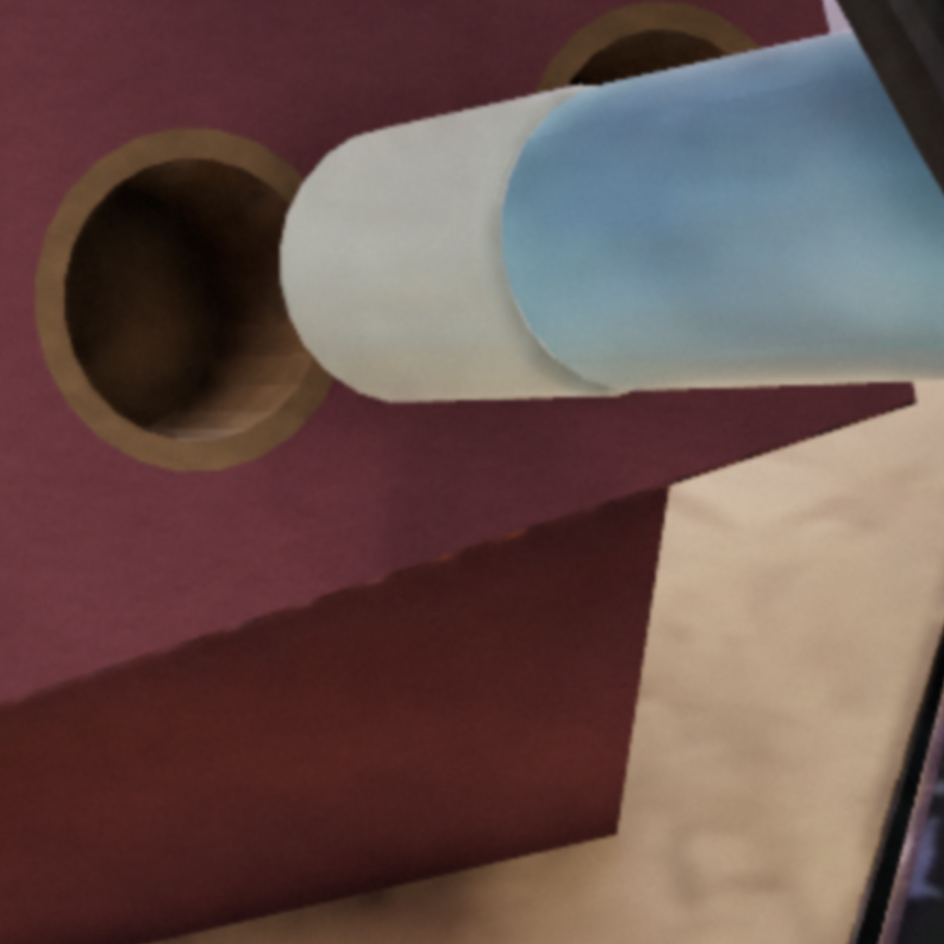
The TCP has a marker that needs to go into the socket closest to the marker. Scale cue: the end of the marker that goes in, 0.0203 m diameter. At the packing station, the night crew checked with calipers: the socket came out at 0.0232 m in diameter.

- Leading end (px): (384, 267)
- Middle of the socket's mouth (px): (196, 299)
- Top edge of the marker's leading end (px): (371, 134)
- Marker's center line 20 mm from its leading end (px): (566, 244)
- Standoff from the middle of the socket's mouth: 17.7 mm
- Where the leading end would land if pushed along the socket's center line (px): (274, 279)

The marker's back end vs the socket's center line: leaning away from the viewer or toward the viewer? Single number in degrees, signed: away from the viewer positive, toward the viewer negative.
6

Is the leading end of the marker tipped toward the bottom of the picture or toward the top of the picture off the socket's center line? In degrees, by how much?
0°

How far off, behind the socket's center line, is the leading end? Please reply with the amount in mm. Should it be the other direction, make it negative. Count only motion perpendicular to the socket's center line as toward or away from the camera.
7.2

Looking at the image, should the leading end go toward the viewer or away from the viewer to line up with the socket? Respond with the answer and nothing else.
Toward

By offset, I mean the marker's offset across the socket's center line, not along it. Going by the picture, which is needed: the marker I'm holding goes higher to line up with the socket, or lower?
lower
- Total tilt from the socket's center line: 6°
